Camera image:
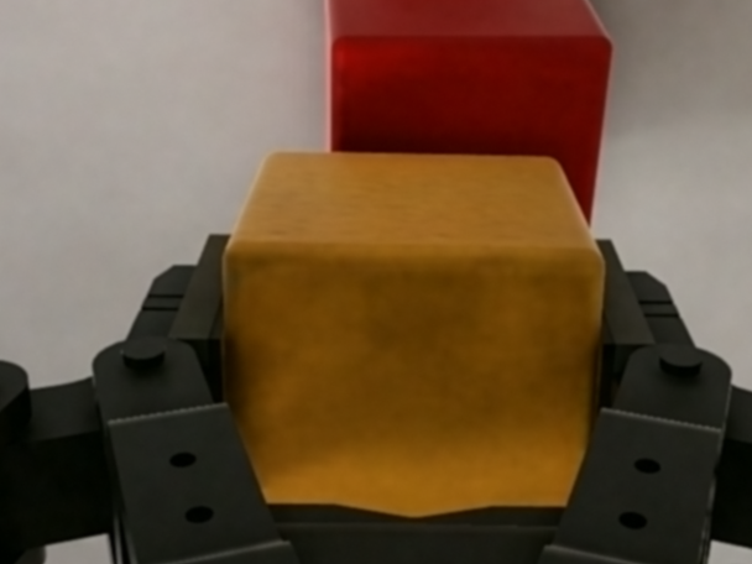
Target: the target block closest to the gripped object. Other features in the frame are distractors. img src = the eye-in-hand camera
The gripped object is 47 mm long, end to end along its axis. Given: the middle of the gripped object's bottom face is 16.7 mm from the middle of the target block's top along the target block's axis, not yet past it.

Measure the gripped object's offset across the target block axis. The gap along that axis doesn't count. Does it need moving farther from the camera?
No.
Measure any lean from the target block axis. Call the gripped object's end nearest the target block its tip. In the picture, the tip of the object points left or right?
right
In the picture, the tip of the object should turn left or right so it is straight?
left
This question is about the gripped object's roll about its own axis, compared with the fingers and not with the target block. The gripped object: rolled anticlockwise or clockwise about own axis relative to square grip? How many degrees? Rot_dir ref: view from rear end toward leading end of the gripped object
0°
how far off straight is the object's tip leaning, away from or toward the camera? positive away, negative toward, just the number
+14°
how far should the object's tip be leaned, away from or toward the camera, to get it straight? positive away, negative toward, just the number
-14°
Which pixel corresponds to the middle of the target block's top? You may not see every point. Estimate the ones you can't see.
(467, 169)
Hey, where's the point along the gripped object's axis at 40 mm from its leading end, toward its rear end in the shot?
(409, 400)
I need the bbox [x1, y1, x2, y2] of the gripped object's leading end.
[264, 148, 558, 421]
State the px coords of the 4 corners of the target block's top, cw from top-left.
(332, 43), (615, 42), (585, 281), (332, 285)
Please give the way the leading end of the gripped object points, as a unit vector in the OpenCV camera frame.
[0.00, -0.28, 0.96]
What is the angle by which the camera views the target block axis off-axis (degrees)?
30°
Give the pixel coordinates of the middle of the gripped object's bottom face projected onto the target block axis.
(480, 220)
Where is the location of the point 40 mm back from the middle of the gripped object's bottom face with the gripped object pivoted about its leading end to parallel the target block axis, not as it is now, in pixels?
(432, 458)
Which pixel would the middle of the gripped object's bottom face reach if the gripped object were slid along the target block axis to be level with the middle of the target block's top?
(400, 235)
